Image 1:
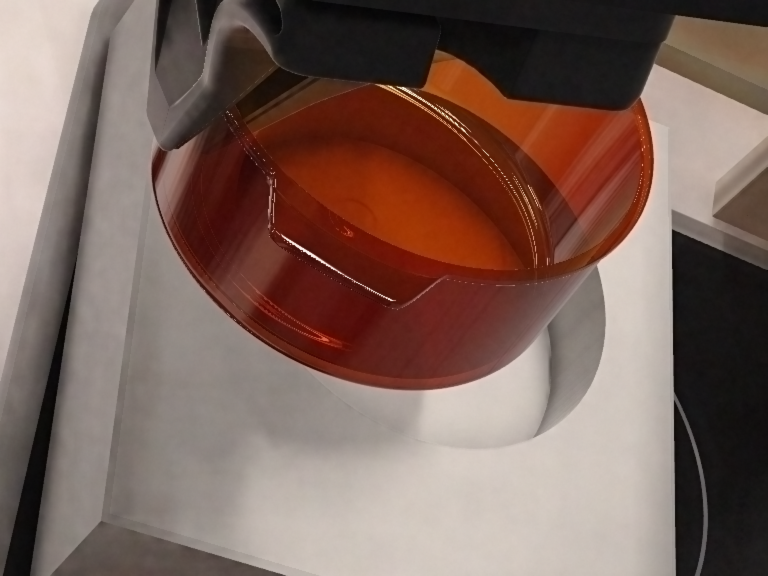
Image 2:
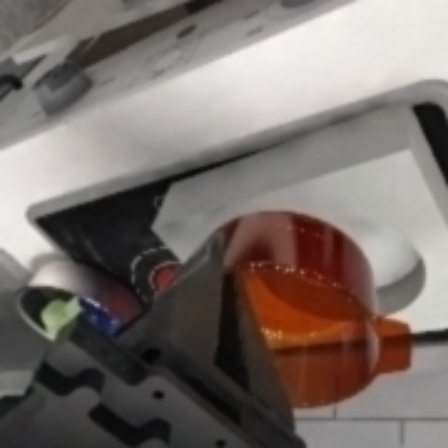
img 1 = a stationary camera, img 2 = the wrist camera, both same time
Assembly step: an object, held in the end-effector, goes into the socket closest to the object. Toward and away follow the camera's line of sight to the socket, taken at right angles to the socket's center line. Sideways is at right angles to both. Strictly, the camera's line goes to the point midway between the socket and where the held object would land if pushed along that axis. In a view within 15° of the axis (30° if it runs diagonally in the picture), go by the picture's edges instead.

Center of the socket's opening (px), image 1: [426, 259]
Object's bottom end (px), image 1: [352, 219]
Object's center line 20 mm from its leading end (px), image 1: [394, 151]
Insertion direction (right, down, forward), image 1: [-0.47, 0.48, 0.74]
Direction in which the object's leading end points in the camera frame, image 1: [-0.38, 0.60, 0.71]
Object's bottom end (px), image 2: [283, 277]
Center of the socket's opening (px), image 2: [336, 273]
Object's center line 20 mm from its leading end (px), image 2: [278, 310]
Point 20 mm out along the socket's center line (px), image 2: [333, 306]
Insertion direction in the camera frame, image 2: [0.24, -0.68, 0.70]
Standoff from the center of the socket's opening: 20.1 mm
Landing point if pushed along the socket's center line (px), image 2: [289, 245]
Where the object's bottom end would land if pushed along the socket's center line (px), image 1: [304, 272]
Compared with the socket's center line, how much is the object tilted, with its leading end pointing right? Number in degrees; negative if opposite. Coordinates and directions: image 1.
8
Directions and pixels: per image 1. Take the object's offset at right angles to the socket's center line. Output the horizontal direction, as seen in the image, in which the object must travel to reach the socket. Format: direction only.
right
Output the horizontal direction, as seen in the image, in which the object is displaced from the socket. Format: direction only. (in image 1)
left
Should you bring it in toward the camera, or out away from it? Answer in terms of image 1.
Out away from it
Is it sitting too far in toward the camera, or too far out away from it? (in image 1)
Too far in toward the camera
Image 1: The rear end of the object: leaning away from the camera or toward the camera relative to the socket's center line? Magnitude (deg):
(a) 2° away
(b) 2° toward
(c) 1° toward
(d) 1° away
a
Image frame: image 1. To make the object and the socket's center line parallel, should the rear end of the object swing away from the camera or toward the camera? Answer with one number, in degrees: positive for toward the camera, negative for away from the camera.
2
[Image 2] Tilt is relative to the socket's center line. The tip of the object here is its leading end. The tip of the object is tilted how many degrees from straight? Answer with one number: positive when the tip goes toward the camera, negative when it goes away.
-8°
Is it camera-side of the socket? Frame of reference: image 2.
Yes.
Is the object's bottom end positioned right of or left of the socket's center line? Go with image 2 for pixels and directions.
Left
